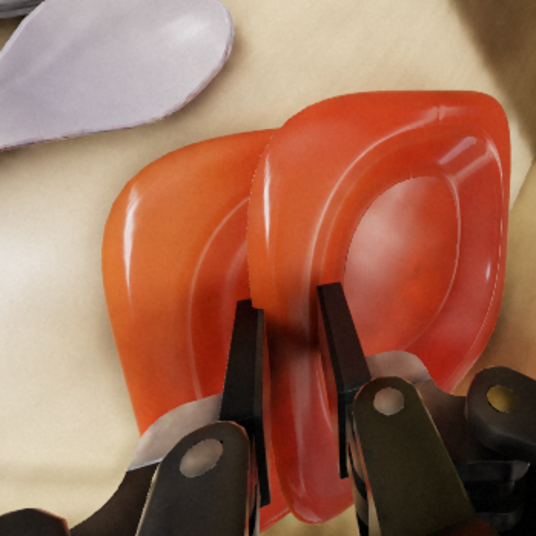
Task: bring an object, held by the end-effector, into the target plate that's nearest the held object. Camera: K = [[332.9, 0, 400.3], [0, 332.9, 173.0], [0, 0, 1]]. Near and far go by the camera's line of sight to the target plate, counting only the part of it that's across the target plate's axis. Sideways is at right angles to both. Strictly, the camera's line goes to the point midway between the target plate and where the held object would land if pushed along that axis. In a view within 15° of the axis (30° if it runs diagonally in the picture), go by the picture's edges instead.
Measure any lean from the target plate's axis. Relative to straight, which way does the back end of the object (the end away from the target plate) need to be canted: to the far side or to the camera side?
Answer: Camera side

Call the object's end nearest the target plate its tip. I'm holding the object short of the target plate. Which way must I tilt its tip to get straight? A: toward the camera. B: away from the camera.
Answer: B

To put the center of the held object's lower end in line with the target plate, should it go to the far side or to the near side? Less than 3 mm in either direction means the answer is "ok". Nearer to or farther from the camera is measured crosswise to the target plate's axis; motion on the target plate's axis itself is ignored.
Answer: near side

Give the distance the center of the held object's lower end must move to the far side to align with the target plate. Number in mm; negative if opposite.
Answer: -6.7
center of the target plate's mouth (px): [358, 301]
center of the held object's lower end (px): [409, 261]
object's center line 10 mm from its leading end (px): [427, 268]
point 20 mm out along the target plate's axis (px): [386, 319]
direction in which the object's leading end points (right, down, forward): [-0.76, -0.13, 0.64]
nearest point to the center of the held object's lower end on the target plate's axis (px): [374, 311]
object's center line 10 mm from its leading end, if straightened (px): [425, 268]
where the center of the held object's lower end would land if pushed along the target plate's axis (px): [392, 254]
